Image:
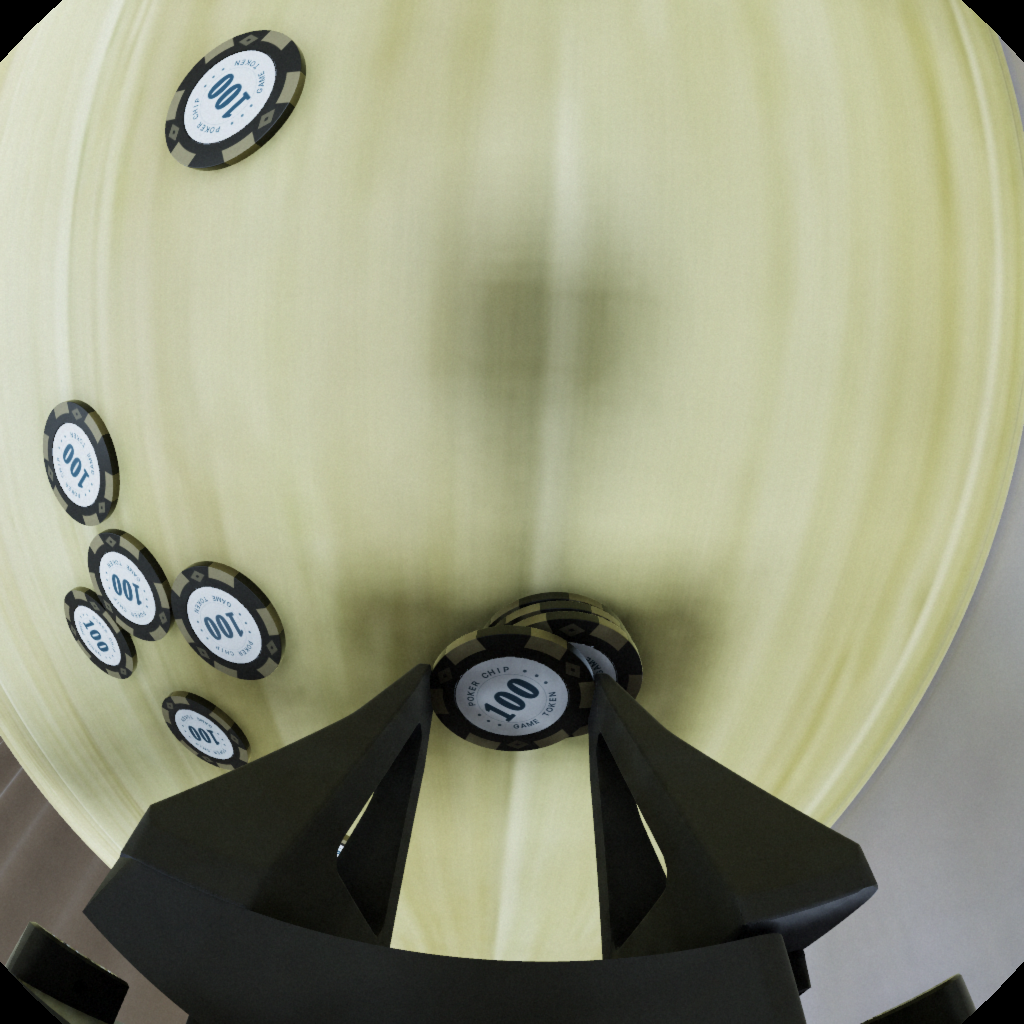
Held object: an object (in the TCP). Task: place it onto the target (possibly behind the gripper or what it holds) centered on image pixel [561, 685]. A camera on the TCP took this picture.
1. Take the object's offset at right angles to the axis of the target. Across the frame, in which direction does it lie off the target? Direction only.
left
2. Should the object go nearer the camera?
Yes
